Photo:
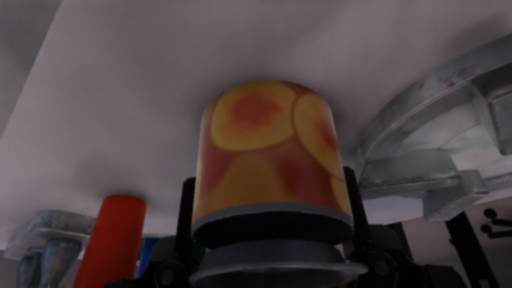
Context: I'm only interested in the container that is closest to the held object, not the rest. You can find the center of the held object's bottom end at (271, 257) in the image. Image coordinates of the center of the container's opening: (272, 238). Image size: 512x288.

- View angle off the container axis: 76 degrees
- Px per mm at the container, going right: 2.6
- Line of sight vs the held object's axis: 78 degrees
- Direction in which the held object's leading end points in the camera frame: [-0.03, -0.82, 0.57]
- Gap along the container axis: 4.6 mm
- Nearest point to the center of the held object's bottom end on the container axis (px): (272, 251)
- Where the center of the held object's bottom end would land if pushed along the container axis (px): (270, 246)
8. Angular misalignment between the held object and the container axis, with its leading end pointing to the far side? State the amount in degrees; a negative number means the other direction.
1
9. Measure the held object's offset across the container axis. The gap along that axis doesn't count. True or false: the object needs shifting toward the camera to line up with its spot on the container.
True
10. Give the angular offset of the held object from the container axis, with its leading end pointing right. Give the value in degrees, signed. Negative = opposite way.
-1
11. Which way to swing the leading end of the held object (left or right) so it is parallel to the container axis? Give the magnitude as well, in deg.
Right, 1 degree
